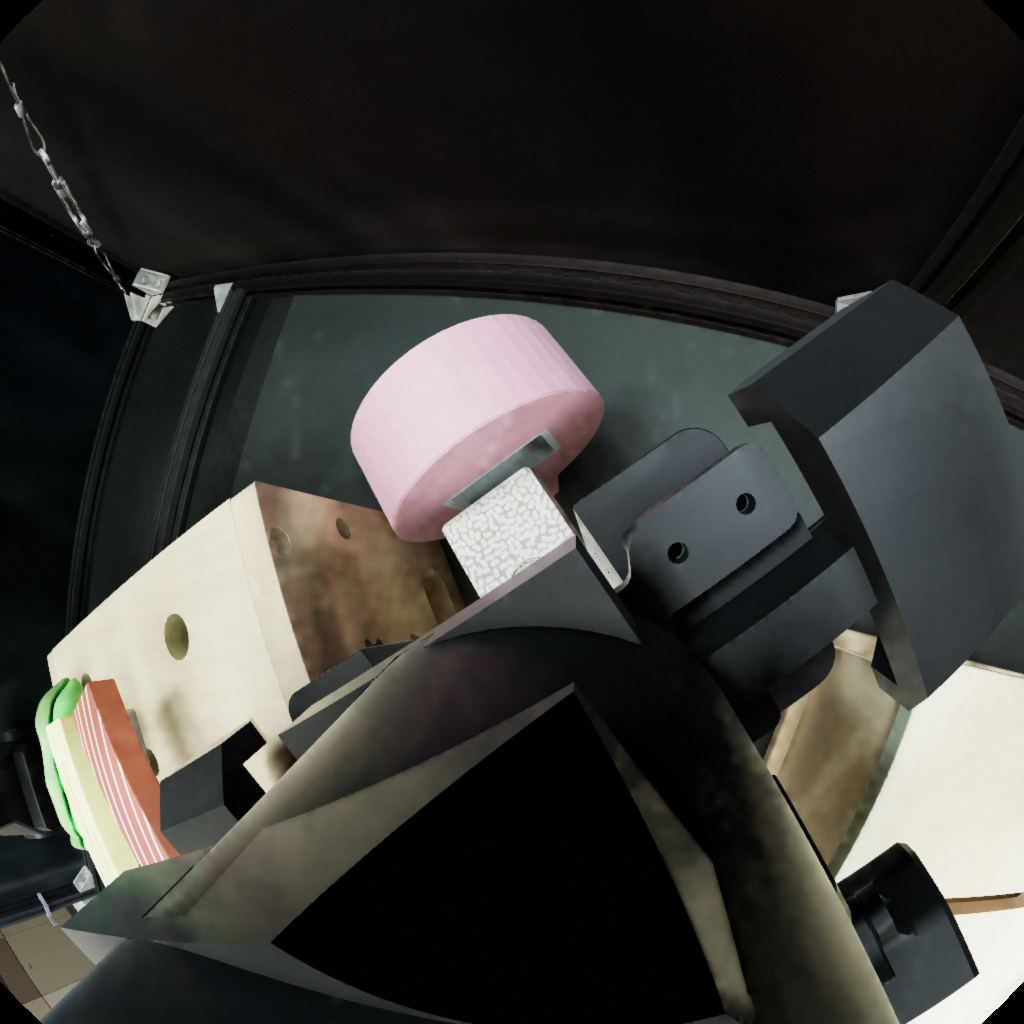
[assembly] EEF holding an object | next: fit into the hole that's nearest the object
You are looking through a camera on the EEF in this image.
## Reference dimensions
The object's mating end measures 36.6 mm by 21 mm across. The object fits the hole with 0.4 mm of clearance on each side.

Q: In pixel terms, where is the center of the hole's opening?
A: (504, 474)

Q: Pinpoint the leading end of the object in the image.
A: (493, 502)

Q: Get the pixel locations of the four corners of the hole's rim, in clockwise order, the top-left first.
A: (450, 500), (541, 434), (554, 450), (473, 509)

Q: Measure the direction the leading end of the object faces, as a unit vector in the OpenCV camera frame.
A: [-0.50, -0.79, 0.35]

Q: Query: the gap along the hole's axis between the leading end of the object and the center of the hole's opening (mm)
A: 5.4

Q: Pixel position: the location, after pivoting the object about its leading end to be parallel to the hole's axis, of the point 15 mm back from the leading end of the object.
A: (515, 538)

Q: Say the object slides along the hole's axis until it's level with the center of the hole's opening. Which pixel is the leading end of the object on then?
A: (485, 490)

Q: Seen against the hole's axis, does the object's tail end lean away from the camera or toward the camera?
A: Toward

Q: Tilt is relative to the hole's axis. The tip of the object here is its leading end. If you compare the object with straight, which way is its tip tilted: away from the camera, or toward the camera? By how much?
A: Away from the camera, 5 degrees

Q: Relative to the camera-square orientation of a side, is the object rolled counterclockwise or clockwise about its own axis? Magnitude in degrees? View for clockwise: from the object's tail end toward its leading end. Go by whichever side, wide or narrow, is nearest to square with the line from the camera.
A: 10 degrees counterclockwise

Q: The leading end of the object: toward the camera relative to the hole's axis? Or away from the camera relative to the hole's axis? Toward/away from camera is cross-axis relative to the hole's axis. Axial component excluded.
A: Away

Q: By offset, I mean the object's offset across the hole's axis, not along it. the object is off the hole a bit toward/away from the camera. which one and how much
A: away, 3.6 mm

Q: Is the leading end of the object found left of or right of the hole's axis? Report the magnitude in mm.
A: 8.7 mm left

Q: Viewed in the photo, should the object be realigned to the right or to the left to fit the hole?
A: Right

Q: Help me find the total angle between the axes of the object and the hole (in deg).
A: 6
